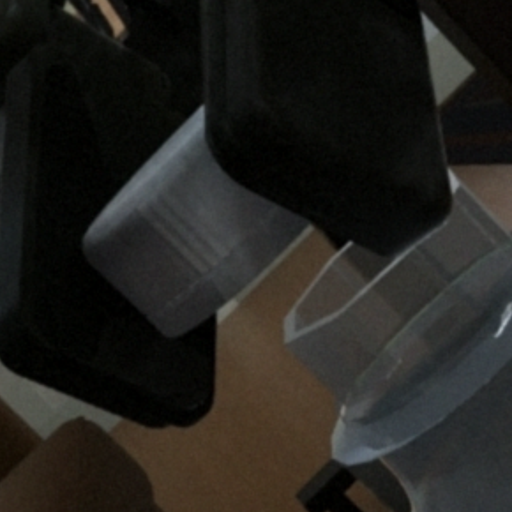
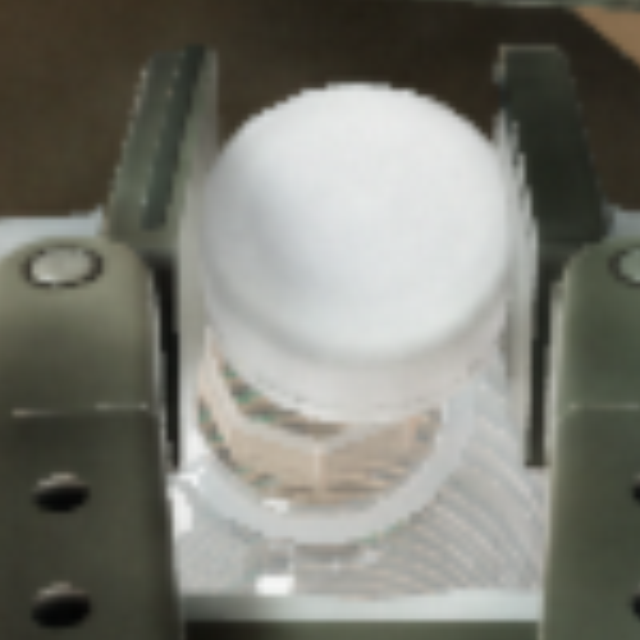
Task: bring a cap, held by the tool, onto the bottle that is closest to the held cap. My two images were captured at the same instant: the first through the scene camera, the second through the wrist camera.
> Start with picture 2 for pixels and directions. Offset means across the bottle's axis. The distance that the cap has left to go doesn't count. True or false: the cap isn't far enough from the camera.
False

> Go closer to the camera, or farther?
Closer.

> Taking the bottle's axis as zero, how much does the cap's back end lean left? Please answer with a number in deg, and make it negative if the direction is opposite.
-1

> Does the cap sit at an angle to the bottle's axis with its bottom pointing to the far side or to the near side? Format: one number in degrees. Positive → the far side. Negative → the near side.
-1

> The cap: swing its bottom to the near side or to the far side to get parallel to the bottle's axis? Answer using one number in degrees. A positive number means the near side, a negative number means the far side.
-1

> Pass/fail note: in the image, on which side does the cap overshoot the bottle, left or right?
Right

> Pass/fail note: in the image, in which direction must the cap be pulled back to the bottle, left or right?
Left
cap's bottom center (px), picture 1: (273, 228)
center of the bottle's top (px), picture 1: (368, 254)
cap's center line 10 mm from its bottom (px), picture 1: (197, 153)
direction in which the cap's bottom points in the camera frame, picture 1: [0.71, 0.69, 0.12]
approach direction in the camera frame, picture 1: [0.69, 0.71, 0.13]
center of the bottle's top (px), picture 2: (314, 341)
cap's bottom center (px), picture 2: (358, 281)
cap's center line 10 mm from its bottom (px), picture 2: (359, 226)
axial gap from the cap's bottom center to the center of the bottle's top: 7.9 mm
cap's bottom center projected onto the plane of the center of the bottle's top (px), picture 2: (358, 320)
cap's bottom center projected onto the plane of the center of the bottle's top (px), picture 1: (331, 287)

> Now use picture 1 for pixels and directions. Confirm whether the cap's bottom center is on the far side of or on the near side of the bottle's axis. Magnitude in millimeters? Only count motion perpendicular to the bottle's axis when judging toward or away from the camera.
0.5 mm to the far side
